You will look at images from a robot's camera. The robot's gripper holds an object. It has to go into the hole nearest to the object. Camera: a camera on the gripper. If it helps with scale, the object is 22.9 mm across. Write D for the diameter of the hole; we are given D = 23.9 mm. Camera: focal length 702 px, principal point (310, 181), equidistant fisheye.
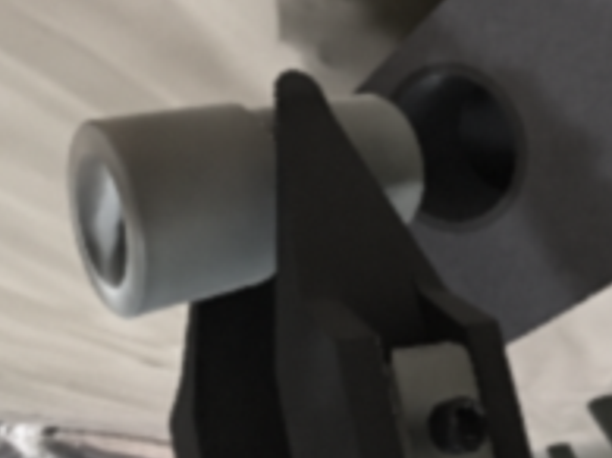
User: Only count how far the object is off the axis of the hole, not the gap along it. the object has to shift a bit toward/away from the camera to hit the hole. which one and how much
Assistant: toward, 3.4 mm
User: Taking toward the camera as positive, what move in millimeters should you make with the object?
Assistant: 3.4 mm
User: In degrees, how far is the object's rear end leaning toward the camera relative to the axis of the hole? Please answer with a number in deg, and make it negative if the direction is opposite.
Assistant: -11.1
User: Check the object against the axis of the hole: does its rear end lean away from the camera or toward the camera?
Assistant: away
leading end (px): (373, 164)
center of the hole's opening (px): (448, 149)
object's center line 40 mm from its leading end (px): (113, 218)
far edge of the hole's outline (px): (390, 163)
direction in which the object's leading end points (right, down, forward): [0.79, -0.16, 0.59]
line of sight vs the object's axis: 48.5°
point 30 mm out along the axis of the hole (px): (329, 179)
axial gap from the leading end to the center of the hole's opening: 0.0159 m
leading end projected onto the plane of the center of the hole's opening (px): (430, 150)
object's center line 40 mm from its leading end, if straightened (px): (146, 221)
